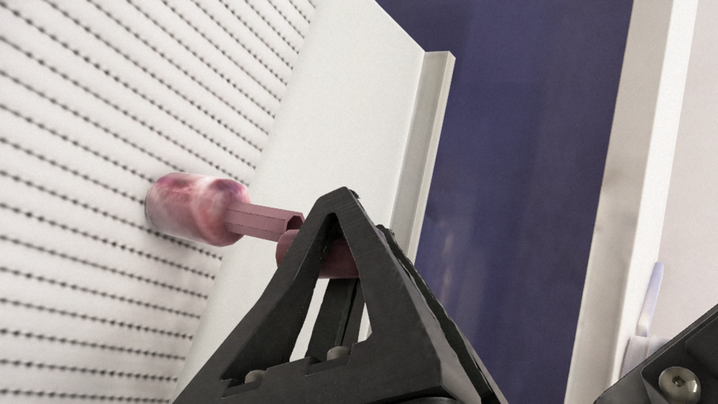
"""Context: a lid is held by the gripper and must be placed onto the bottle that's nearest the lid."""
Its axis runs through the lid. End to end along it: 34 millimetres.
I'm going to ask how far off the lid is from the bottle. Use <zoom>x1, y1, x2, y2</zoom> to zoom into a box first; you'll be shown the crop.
<zoom>210, 160, 370, 320</zoom>
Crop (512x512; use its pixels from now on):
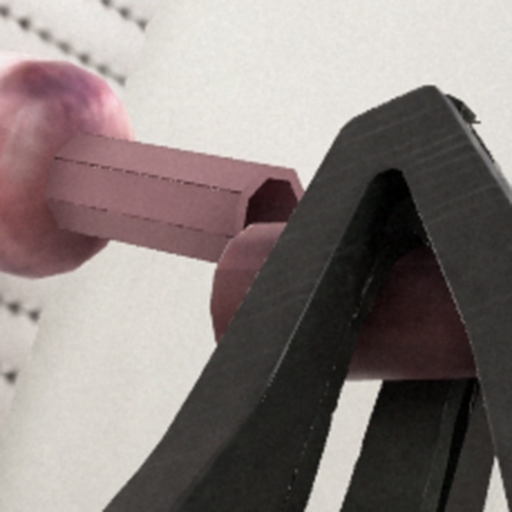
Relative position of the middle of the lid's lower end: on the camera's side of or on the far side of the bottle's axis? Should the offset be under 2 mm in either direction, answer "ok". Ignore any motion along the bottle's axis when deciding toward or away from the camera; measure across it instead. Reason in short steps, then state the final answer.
Leading end at (257, 302), bottle at (272, 219)
Gap along the axis ≈ 5.9 mm
Pushed straight on, it lands at (216, 292)
Its miss has a component of 38.1 px towards the camera
Scale that way ≈ 6.16 px/mm
Offset = 38.1 / 6.16 = 6.2 mm
Final answer: Camera's side
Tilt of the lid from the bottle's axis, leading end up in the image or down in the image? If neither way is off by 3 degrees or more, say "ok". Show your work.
Leading end at (257, 302)
20 mm back along its center line: (415, 298)
If it were straight, that would be at (412, 339)
The difference has a component of 40.5 px up in the image
At about 10.45 px/mm, that's 40.5 / 10.45 = 3.9 mm
Its tail end leans asin(3.9 / 20) = 11° that way, so its leading end points down in the image
Final answer: Down
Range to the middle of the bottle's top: 18.1 cm
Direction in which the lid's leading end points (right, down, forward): [-0.84, 0.07, 0.54]
